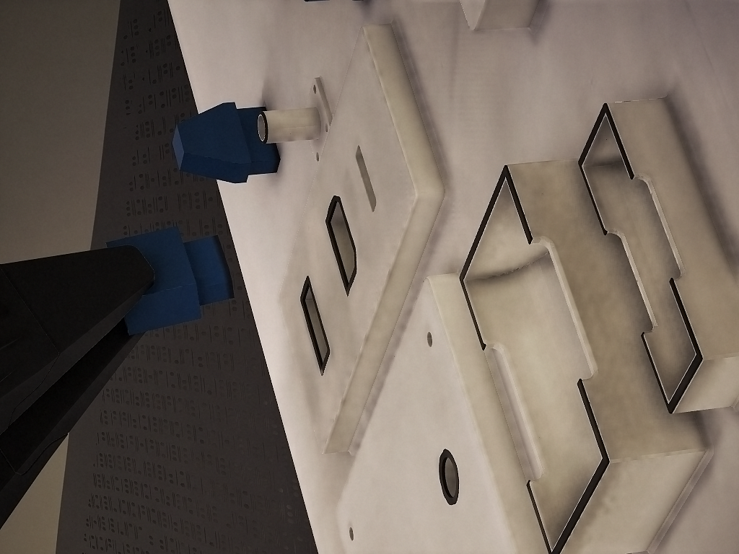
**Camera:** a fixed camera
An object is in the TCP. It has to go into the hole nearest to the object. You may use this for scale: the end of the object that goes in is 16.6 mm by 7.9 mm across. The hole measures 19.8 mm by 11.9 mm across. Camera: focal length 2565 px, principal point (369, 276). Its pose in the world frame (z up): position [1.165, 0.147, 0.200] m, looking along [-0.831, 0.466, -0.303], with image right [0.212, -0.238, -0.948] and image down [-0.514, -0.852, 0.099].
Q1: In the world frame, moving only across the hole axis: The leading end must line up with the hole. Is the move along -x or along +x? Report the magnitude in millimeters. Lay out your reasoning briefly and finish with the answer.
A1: Move down in the image ≈ -2.5 mm, along [-0.50, -0.87, 0.00]
Move farther from the camera ≈ -2.8 mm, along [-0.87, 0.50, 0.00]
x: -2.5 × -0.5 + -2.8 × -0.87 = 3.7 mm
Answer: 3.7 mm +x
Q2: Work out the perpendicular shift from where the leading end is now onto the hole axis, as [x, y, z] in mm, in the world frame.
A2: [3.7, 0.8, 0.0]
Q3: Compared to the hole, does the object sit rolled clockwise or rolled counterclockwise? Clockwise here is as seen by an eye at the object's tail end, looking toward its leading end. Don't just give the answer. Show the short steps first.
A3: Across its leading end, its midline runs from (223, 251) to (226, 275)
Matched to the hole, that would run from (224, 254) to (225, 272)
So it's rolled about 15° counterclockwise
Answer: Counterclockwise
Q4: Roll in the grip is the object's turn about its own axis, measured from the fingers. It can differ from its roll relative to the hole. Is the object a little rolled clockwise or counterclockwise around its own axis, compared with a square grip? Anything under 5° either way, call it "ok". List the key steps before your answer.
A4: Across its leading end, its midline runs from (223, 251) to (226, 275)
Square in the fingers, that would run from (224, 254) to (225, 272)
So it's rolled about 15° counterclockwise
Answer: Counterclockwise
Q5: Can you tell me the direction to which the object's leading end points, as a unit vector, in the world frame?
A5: [0.20, 0.03, -0.98]
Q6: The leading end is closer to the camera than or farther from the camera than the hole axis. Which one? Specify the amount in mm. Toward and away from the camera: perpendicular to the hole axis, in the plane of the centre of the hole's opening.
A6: 2.8 mm farther
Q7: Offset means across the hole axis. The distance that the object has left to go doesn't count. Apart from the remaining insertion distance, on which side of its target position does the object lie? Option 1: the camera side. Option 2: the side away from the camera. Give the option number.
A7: 2
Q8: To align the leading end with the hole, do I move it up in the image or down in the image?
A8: Up
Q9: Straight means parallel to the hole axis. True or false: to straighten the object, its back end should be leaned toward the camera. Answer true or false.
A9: true
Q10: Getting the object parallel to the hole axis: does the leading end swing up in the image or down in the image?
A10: Down
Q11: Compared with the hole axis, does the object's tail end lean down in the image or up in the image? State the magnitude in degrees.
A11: 7° down
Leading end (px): (225, 263)
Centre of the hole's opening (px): (341, 241)
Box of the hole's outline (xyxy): [327, 194, 356, 288]
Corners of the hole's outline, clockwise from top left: (336, 194), (356, 260), (347, 288), (327, 222)
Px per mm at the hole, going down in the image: 4.1
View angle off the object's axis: 85°
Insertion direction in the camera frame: [0.95, -0.10, 0.30]
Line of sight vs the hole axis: 73°
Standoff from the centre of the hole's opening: 29.1 mm
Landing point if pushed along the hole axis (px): (339, 252)
